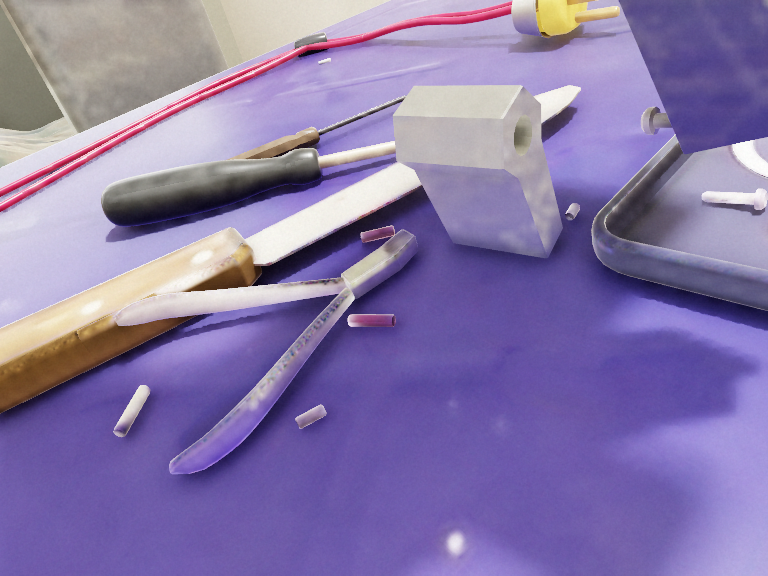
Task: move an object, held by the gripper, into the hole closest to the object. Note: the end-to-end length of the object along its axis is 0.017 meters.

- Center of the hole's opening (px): [523, 135]
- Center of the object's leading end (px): [645, 121]
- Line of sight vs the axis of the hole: 64°
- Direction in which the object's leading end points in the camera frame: [-0.68, -0.16, 0.72]
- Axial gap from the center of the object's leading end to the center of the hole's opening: 2.83 cm
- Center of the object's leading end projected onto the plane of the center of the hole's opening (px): [510, 117]
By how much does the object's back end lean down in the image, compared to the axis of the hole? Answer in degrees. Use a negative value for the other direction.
-3
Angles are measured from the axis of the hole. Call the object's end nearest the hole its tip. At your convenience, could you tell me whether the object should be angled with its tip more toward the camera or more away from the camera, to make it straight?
Toward
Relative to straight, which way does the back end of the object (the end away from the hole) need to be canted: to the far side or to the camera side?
Far side
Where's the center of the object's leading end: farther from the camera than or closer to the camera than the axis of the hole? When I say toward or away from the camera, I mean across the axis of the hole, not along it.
Closer
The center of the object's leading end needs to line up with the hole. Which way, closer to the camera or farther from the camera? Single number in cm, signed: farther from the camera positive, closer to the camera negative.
+0.67
